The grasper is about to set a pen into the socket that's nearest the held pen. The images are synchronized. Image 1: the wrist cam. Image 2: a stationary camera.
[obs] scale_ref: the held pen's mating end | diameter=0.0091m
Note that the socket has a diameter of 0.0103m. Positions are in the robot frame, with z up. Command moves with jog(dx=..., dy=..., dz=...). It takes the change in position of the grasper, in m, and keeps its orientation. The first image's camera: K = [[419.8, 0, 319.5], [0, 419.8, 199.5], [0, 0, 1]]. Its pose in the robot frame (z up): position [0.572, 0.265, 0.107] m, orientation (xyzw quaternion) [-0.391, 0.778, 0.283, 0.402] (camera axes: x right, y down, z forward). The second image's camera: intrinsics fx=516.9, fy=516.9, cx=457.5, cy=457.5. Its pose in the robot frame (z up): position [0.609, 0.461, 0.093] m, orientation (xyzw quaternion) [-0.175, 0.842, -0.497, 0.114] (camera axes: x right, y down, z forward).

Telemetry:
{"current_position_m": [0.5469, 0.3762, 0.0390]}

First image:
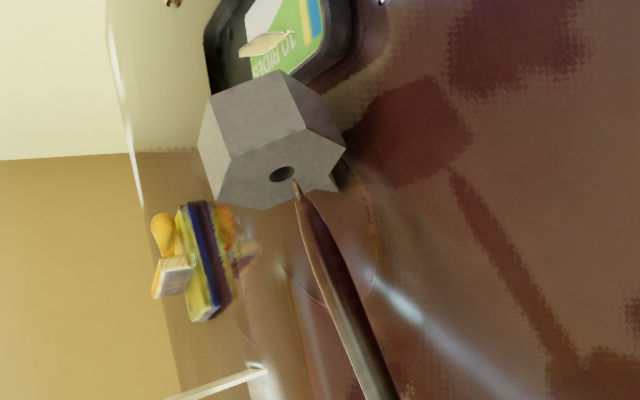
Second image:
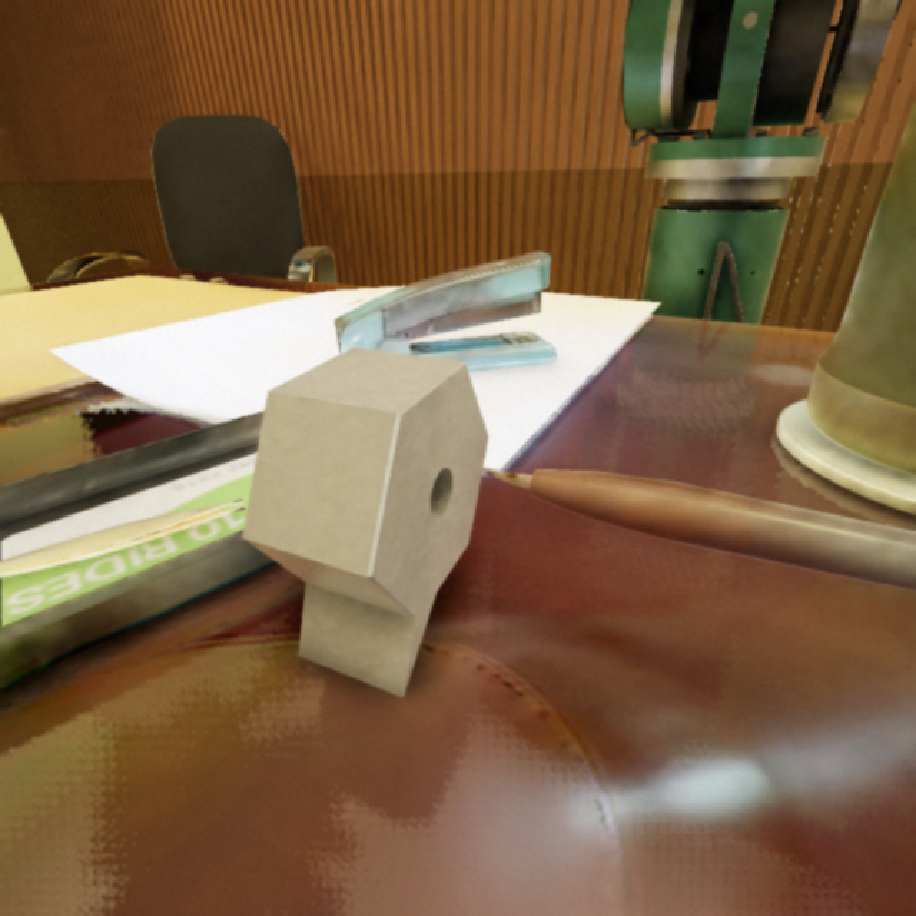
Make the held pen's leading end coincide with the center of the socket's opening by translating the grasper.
jog(dx=0.0080, dy=0.0084, dz=-0.0014)
